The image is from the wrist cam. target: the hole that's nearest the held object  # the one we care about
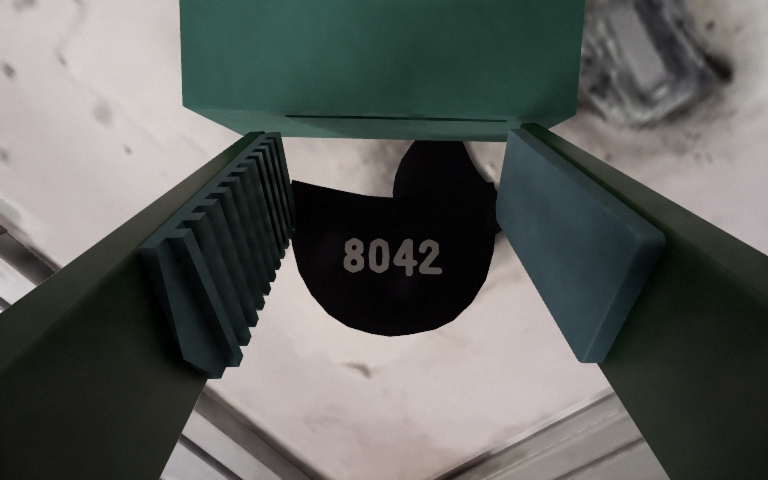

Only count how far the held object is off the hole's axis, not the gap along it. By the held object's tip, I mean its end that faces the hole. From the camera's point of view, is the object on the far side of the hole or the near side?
The far side
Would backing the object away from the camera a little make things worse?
Yes
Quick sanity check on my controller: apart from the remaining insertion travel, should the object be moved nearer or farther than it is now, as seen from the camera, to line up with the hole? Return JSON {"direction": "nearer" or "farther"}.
{"direction": "nearer"}
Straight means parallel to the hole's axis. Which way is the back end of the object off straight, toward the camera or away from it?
Toward the camera, by 10°.
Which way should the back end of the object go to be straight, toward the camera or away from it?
Away from the camera, by 10°.
